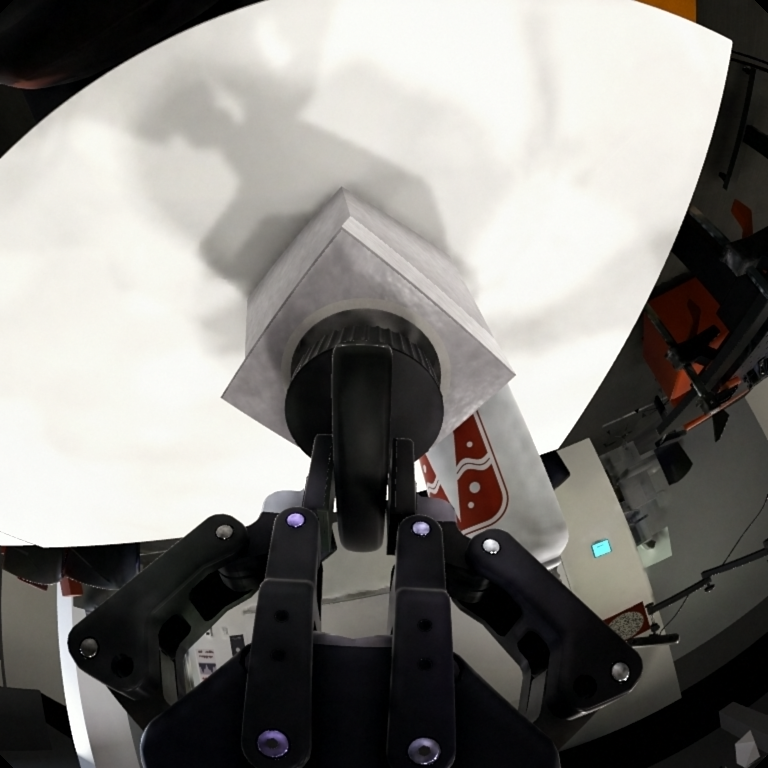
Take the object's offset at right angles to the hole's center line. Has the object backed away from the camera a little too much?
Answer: Yes
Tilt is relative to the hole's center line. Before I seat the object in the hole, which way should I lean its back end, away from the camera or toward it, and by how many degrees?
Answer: Away from the camera, by 3 degrees.
